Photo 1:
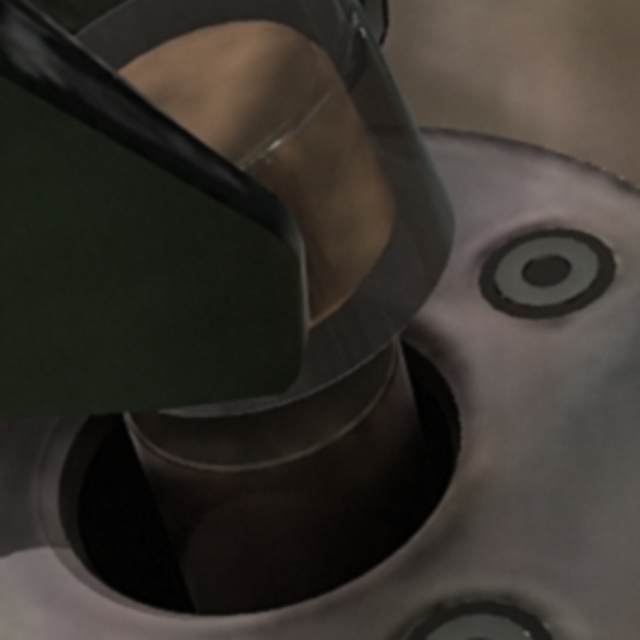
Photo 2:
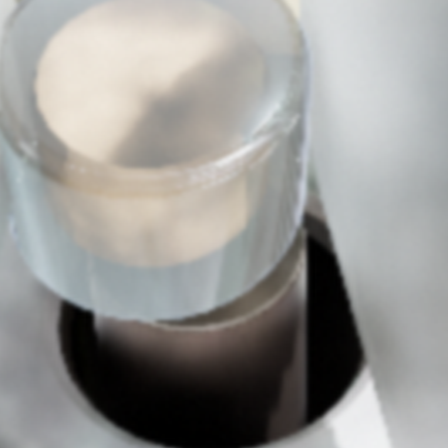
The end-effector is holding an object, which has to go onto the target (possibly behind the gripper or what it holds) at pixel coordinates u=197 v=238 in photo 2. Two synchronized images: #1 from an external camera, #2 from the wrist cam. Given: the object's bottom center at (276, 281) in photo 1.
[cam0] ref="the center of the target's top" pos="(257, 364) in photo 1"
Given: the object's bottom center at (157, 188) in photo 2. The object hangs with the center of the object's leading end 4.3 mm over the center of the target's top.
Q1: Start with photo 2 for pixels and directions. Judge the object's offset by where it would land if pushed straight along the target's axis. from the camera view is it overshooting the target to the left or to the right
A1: to the left

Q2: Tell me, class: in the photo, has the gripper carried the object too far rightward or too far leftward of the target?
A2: It has carried it too far leftward.

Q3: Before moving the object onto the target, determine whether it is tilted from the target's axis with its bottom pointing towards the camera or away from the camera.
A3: away

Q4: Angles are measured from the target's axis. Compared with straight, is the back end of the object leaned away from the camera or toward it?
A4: Toward the camera

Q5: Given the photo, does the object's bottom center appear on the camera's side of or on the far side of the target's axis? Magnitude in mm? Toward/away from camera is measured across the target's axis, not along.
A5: far side, 2 mm

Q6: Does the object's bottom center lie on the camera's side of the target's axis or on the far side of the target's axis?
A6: far side
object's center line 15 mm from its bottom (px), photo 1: (181, 105)
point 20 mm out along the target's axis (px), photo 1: (180, 120)
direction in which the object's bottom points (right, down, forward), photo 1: [0.41, 0.71, 0.57]
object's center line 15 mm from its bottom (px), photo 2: (150, 69)
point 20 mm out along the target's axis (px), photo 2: (187, 50)
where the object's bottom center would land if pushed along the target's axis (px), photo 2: (160, 225)
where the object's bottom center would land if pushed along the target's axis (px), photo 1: (290, 330)

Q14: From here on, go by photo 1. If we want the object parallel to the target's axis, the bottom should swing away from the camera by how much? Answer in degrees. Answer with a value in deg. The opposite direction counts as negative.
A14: 3

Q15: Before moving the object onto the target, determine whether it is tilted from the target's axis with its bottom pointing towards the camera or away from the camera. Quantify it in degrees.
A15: towards, 3 degrees
